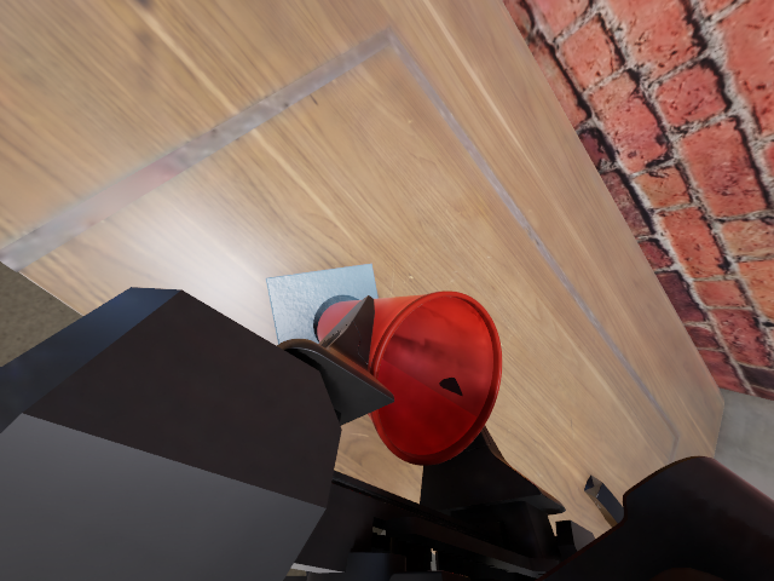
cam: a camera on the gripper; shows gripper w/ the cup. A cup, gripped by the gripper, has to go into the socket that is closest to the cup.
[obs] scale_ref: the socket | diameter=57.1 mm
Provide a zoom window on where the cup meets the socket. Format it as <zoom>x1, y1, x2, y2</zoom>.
<zoom>280, 250, 500, 470</zoom>
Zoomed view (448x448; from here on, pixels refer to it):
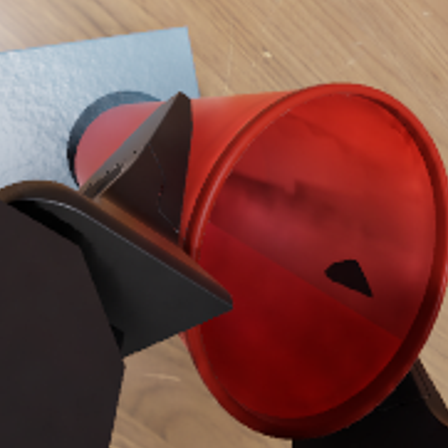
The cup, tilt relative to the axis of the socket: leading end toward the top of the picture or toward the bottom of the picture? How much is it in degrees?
up, 3.9°
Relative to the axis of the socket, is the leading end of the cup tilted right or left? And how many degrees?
left, 6.1°
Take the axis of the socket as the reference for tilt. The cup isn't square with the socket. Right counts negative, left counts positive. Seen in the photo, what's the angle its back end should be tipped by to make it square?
6.1°
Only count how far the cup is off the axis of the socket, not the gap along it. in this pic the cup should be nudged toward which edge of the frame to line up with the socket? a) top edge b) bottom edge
a
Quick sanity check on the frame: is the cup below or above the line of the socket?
Below
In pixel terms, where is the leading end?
(131, 159)
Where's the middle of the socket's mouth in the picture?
(128, 149)
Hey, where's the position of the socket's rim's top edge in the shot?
(129, 90)
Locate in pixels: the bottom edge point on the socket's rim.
(128, 210)
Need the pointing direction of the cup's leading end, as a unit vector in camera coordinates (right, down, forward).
[-0.49, -0.01, 0.87]
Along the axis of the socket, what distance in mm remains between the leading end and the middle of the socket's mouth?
Can't tell exactly when looking along the axis: about 0 to 19 mm. A look from the side would settle it.
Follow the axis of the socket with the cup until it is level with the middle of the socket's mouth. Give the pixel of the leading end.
(126, 157)
